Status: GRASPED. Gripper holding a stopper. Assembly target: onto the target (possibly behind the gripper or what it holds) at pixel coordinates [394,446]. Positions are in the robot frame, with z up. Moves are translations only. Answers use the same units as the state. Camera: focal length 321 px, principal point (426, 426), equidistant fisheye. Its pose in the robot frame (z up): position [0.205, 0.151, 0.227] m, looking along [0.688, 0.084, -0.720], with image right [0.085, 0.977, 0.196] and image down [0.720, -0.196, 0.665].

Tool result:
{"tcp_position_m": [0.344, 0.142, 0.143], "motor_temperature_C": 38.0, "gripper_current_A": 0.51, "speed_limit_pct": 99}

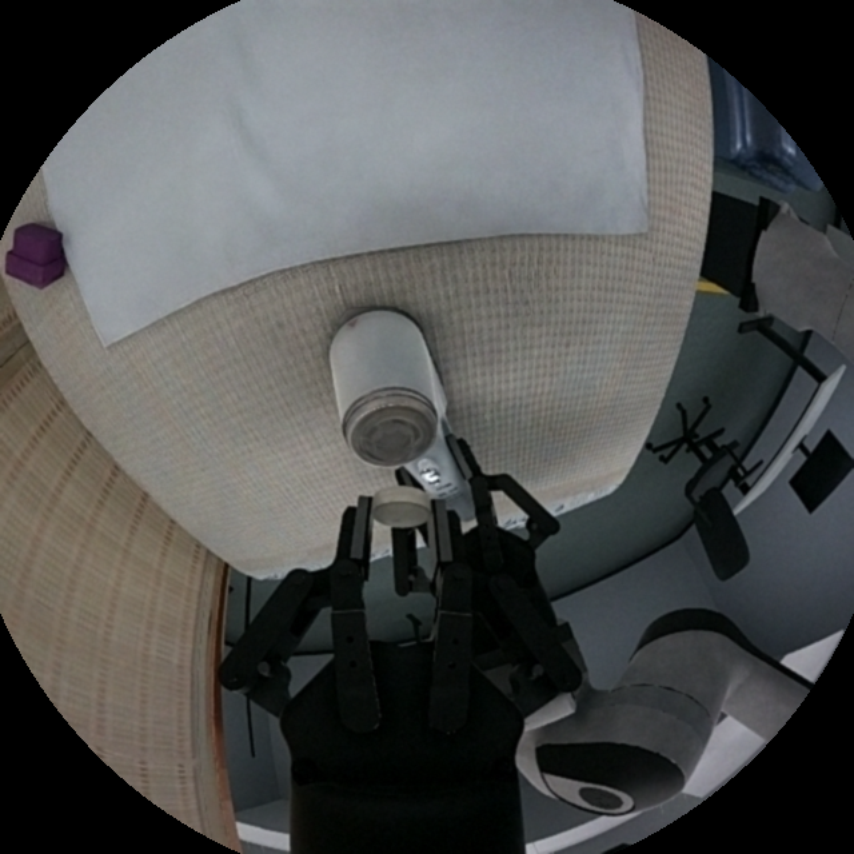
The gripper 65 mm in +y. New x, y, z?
[0.344, 0.207, 0.143]
